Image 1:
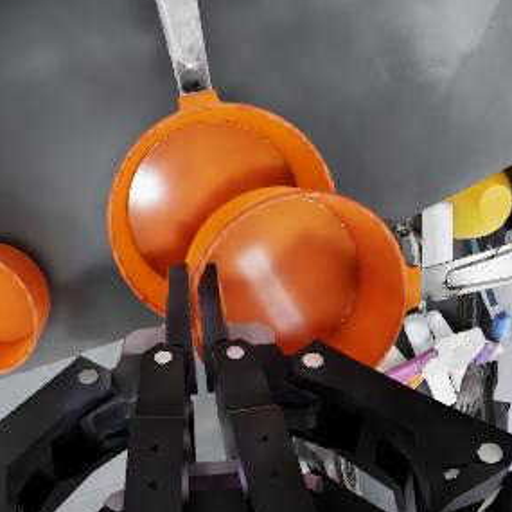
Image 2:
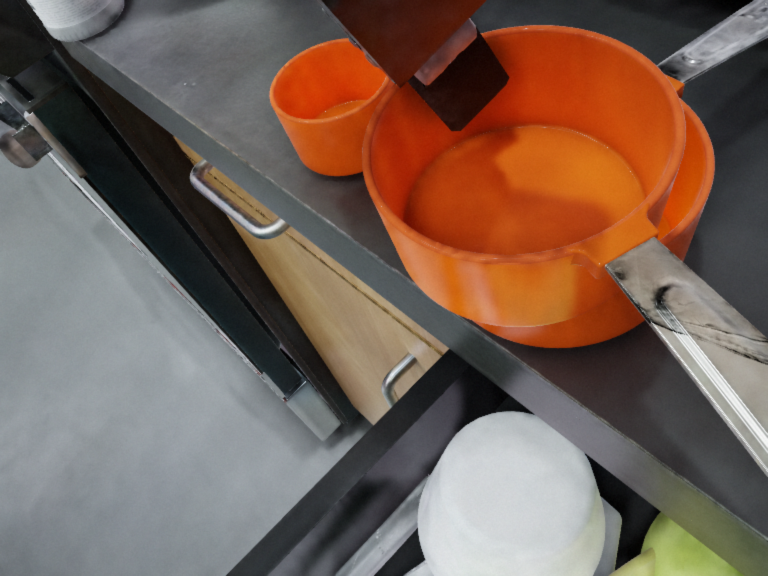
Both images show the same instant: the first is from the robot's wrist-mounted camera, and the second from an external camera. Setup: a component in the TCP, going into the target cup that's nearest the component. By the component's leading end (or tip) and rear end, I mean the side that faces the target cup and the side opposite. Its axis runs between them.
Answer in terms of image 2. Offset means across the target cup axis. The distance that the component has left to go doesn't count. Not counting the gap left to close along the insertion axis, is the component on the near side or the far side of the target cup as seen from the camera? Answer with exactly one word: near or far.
near

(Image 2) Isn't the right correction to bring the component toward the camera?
No

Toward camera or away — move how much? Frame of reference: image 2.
27 mm away from the camera.

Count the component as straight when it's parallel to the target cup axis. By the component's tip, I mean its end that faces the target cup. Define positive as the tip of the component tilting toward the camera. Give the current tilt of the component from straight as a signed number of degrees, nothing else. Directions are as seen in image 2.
-3

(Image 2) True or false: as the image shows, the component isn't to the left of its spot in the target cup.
False
